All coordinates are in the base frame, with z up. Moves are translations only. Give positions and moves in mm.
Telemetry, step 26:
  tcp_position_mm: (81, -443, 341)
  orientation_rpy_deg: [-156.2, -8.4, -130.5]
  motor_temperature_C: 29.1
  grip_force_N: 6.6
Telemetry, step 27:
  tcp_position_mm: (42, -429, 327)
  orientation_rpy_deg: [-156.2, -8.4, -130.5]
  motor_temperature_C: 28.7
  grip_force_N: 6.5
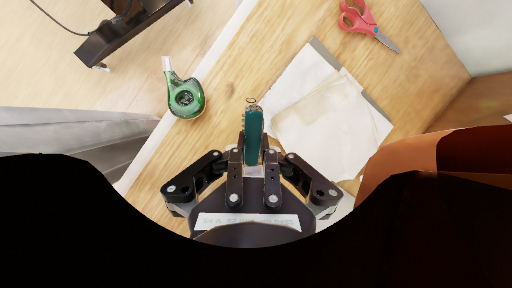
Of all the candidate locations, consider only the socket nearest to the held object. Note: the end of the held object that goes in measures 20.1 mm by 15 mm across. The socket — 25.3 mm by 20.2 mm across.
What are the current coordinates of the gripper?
(42, -429, 327)
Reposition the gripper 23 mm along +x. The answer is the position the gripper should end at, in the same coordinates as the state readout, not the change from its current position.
(65, -429, 327)
